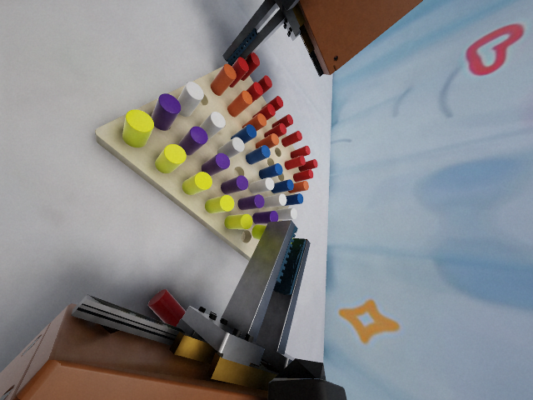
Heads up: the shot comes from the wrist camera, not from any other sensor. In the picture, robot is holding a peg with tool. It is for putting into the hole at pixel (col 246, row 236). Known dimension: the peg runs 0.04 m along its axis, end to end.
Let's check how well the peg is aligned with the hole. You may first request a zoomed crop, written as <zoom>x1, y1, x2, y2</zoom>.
<zoom>180, 180, 280, 280</zoom>
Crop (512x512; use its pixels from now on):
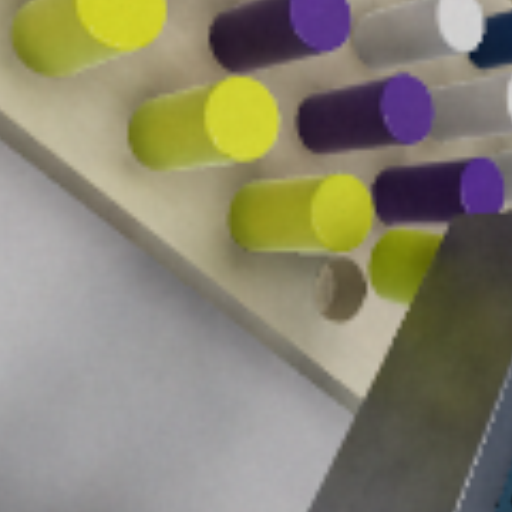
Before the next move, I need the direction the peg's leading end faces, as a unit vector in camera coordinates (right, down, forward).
[-0.64, 0.02, 0.77]
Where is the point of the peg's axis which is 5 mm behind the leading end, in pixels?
[413, 268]
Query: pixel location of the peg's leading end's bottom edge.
[393, 303]
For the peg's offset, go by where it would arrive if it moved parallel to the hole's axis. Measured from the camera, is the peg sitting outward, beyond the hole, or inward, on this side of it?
Inward
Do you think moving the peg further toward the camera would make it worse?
Yes
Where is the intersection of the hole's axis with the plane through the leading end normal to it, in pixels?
[425, 294]
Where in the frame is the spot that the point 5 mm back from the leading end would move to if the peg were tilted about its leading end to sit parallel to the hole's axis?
[415, 265]
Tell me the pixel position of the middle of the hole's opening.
[341, 289]
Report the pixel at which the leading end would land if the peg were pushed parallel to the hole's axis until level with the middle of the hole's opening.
[314, 263]
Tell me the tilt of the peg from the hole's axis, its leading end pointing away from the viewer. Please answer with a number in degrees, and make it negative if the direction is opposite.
+4
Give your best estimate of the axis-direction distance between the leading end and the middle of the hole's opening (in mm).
27.4
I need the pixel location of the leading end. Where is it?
[397, 265]
